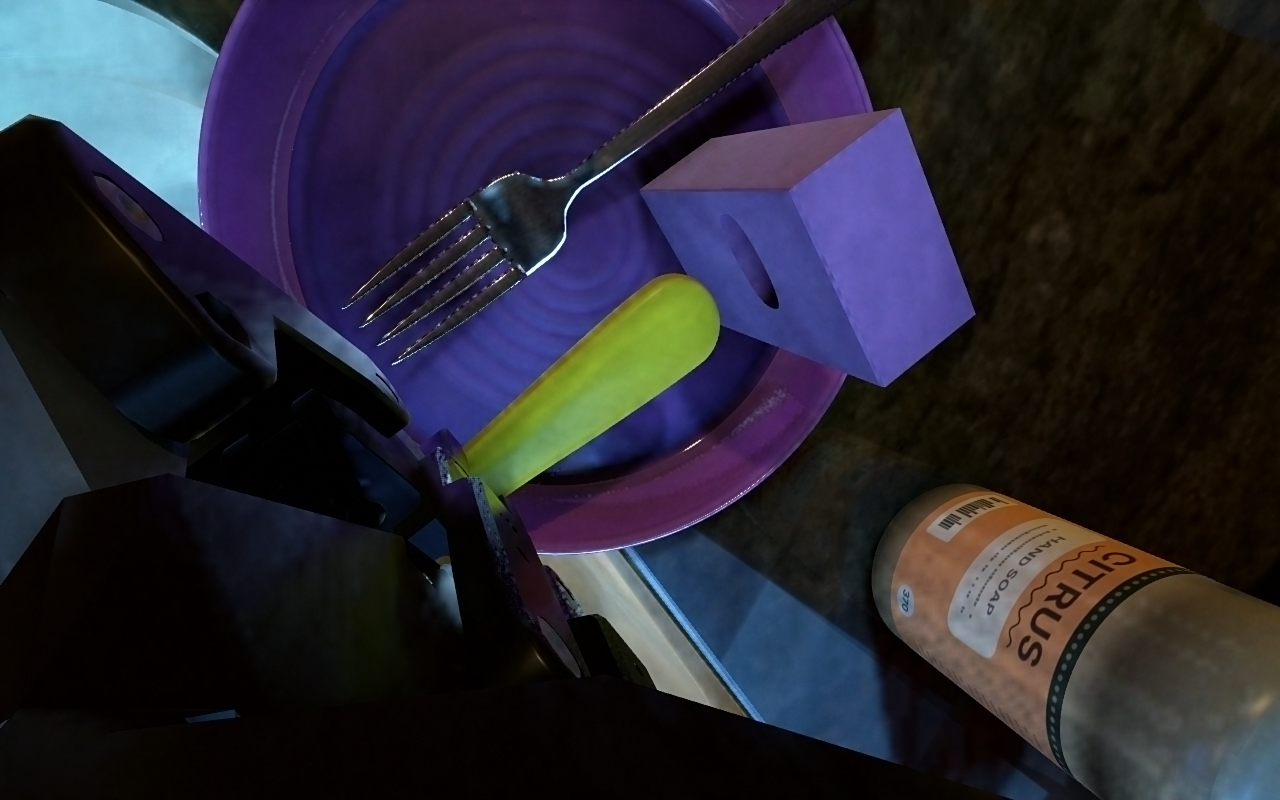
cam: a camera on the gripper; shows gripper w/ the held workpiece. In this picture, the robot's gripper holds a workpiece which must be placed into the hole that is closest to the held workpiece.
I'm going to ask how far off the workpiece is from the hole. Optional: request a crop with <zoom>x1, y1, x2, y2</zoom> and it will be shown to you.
<zoom>310, 40, 820, 550</zoom>
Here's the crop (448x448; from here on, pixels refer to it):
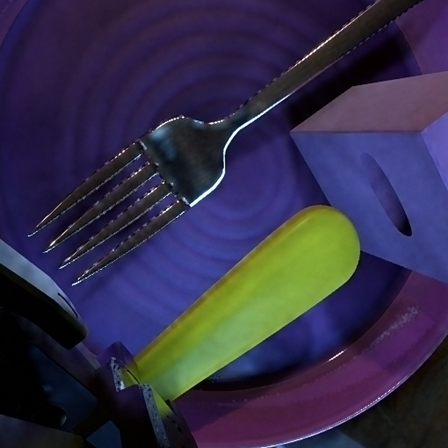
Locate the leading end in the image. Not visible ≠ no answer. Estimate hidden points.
[352, 224]
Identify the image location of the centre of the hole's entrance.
[386, 195]
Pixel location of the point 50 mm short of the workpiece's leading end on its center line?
[199, 342]
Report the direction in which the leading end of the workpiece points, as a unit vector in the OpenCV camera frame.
[0.78, -0.61, 0.11]
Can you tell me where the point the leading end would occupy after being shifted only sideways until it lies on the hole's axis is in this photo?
[346, 226]
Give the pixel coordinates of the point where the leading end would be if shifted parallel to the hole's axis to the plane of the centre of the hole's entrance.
[393, 193]
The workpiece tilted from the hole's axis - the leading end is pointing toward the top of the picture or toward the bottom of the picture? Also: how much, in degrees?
Up, 0.5°
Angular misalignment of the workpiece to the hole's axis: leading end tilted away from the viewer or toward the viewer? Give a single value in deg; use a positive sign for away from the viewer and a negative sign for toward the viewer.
-0.4
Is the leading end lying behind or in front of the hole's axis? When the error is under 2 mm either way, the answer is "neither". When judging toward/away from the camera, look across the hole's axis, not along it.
In front
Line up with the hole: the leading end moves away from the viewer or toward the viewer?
Away
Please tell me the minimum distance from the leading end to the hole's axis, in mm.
5.3 mm
